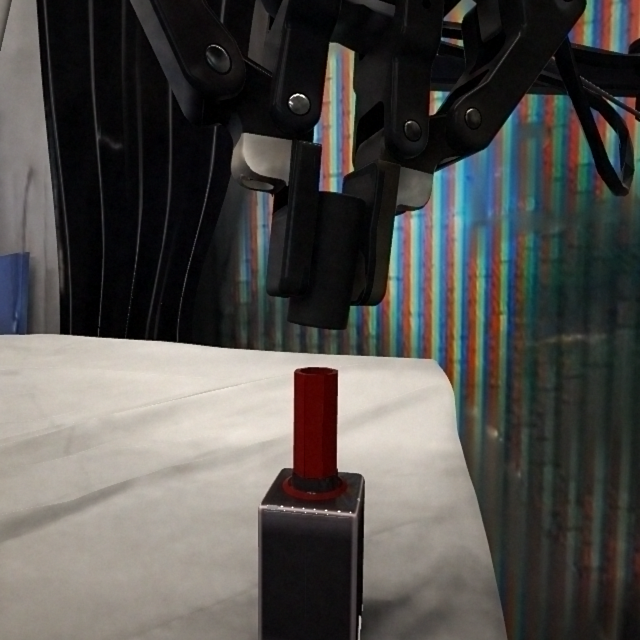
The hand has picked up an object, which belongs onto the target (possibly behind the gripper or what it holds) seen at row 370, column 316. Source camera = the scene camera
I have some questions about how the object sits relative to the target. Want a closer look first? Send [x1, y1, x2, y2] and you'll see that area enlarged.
[190, 130, 480, 420]
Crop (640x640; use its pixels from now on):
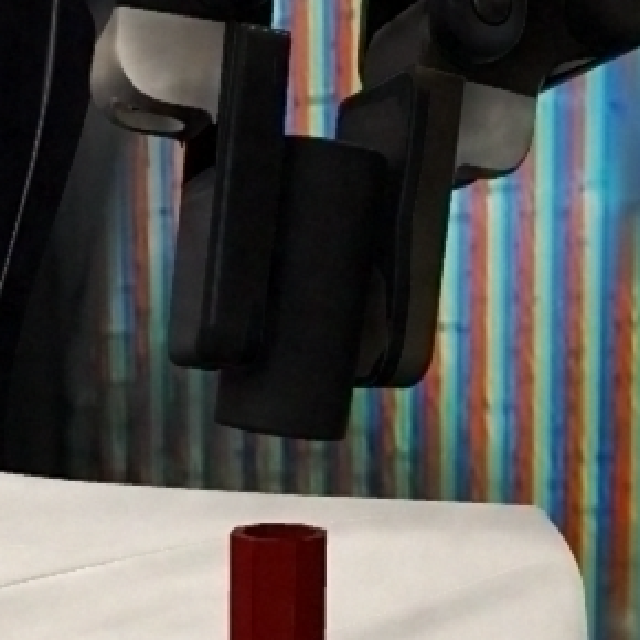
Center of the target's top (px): [279, 531]
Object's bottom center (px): [279, 430]
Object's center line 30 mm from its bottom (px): [315, 189]
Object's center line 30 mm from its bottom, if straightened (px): [278, 186]

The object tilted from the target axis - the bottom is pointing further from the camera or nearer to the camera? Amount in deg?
Further, 0.3°

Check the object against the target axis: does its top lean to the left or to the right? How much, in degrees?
Right, 8.6°

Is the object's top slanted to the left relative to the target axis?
No
